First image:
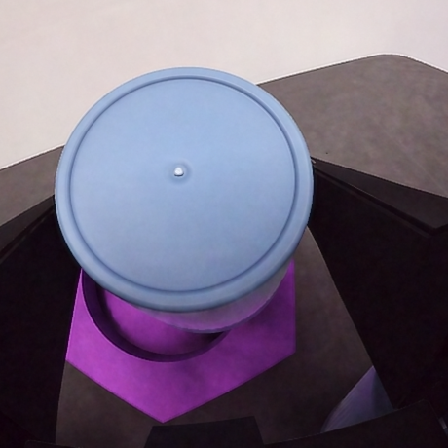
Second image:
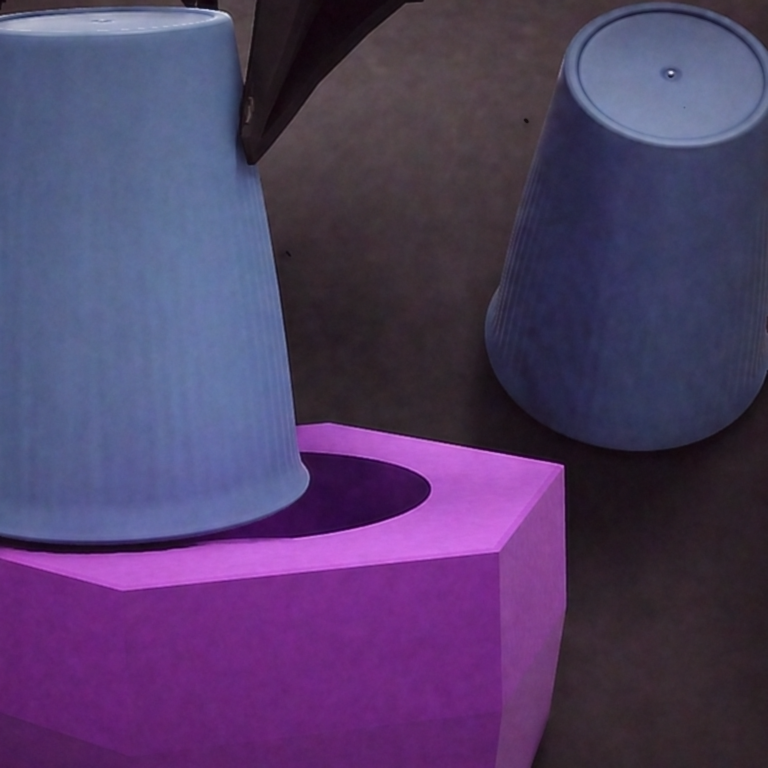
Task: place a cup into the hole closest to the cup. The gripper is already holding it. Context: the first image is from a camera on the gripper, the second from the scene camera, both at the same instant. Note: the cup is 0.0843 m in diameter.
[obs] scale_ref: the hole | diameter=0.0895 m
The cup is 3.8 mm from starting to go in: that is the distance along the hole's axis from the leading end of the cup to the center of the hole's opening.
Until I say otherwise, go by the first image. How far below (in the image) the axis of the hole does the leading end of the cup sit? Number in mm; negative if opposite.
-15.1

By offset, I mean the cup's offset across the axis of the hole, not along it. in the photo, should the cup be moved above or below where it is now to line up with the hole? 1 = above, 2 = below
2

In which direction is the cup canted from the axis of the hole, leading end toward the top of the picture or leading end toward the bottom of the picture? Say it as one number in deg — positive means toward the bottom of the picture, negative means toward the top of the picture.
2.7

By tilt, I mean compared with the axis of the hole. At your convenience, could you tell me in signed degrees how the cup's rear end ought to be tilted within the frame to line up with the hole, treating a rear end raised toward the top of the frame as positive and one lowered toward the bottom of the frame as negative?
-2.7°

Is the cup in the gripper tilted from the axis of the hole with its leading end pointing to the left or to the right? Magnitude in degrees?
1.1° right

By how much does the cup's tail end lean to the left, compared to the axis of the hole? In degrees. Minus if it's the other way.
1.1

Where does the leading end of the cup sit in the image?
x=204, y=251

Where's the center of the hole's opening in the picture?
x=161, y=279

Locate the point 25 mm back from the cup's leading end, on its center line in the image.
x=201, y=242

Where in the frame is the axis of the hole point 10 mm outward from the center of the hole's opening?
x=158, y=279

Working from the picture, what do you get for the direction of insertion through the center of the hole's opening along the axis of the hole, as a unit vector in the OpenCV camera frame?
[-0.01, 0.34, 0.94]

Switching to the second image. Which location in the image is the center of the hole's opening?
x=240, y=493

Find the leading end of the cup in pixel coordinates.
x=126, y=490

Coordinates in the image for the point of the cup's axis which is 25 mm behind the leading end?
x=121, y=384

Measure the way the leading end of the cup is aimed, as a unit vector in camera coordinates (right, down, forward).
[0.02, 0.97, 0.24]

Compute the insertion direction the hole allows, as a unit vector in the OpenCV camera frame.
[0.03, 0.98, 0.19]

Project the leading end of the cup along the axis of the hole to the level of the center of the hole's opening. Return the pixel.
x=127, y=506

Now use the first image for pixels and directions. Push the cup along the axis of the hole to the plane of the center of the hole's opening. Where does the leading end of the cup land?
x=204, y=251

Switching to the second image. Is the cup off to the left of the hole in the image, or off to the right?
It's off to the left.

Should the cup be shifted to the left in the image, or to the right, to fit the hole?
It should be shifted to the right.

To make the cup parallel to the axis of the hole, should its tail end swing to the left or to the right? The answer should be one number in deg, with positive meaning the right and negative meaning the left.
-0.1
